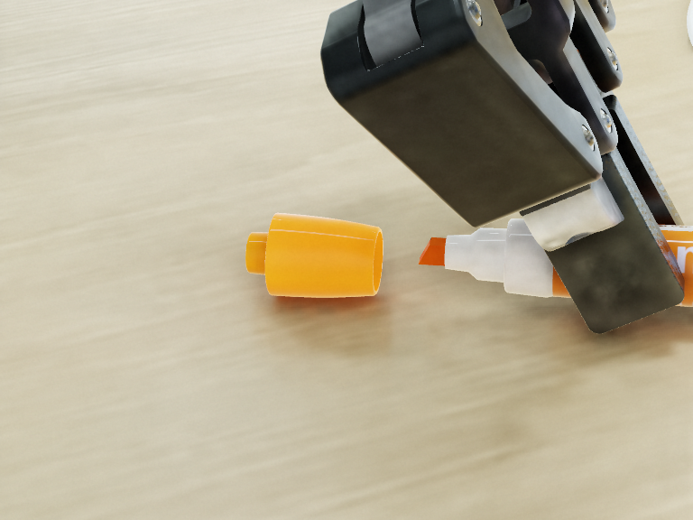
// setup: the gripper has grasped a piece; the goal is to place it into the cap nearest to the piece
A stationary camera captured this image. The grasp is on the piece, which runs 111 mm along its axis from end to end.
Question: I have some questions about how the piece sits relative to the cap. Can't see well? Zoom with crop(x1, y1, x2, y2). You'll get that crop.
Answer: crop(310, 110, 580, 380)
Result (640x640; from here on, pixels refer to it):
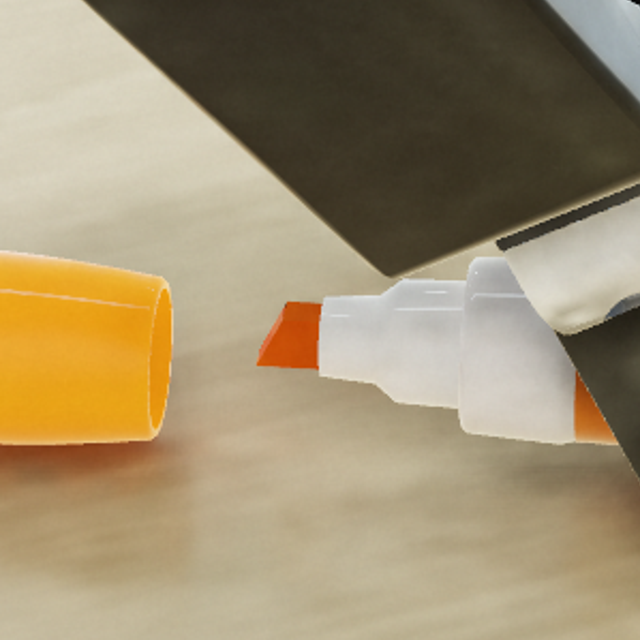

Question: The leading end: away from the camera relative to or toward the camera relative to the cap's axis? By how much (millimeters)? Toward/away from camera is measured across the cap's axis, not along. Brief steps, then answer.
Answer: Leading end at (258, 342), cap at (160, 358)
Gap along the axis ≈ 8.7 mm
Pushed straight in, it lands at (164, 335)
Its miss has a component of 2.5 px away from the camera
Scale that way ≈ 1.63 px/mm
Offset = 2.5 / 1.63 = 1.5 mm
=> Away, 1.5 mm

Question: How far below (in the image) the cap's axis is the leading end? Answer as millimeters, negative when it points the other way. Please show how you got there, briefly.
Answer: Leading end at (258, 342), cap at (160, 358)
Gap along the axis ≈ 8.7 mm
Pushed straight in, it lands at (164, 335)
Its miss has a component of 23.2 px up in the image
Scale that way ≈ 10.92 px/mm
Offset = 23.2 / 10.92 = 2.1 mm
=> -2.1

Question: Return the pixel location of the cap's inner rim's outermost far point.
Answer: (170, 359)

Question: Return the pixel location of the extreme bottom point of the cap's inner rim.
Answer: (155, 429)

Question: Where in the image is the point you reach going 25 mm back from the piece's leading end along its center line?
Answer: (531, 357)

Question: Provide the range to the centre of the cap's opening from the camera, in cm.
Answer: 40.2 cm

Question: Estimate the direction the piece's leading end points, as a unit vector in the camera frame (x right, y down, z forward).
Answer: [-0.98, -0.06, 0.16]

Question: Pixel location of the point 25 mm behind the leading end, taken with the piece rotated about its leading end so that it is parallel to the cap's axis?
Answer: (531, 360)
